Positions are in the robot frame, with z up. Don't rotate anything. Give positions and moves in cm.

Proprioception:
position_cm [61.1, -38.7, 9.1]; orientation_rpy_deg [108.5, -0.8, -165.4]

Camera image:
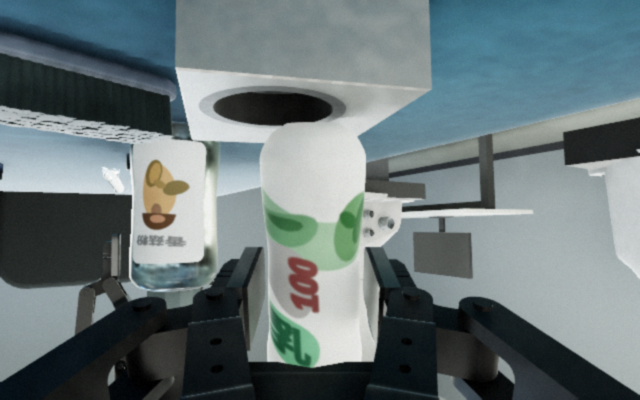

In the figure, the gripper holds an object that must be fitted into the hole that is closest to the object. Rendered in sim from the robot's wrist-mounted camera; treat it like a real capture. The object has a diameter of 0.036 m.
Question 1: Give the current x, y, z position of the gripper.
[61.1, -38.7, 9.1]

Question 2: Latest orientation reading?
[108.5, -0.8, -165.4]

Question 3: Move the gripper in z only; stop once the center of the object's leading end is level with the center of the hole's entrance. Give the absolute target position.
[61.1, -38.7, 8.6]
